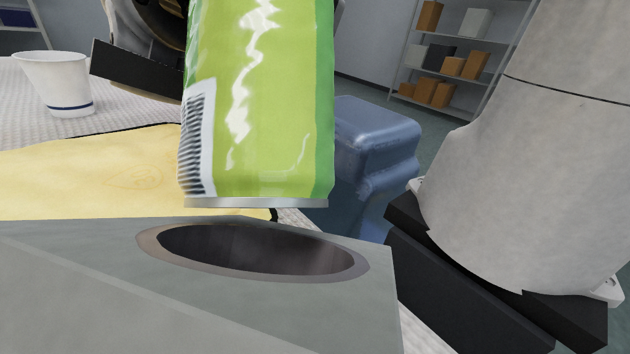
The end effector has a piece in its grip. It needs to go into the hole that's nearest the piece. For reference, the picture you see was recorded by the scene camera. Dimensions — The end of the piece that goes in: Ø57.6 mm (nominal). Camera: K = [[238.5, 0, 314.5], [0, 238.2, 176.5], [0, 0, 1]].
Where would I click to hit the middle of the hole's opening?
(263, 242)
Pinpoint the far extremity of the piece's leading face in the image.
(262, 206)
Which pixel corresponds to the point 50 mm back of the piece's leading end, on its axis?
(264, 83)
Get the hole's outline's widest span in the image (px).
200 px
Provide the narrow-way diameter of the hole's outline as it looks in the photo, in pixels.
44 px
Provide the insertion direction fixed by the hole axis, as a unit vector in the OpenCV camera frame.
[-0.16, 0.98, -0.09]
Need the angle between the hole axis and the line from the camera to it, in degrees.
78°
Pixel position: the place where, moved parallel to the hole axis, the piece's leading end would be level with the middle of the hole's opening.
(255, 233)
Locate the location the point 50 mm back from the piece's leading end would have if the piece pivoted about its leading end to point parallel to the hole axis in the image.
(283, 83)
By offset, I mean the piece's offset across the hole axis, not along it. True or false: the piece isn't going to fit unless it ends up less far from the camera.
True
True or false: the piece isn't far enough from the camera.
False
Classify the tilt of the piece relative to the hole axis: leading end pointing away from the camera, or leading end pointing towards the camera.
towards
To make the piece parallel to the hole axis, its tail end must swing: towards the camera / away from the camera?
towards
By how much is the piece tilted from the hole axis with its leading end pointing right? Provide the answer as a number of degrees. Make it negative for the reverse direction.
9
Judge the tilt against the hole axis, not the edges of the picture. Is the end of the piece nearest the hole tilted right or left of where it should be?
right
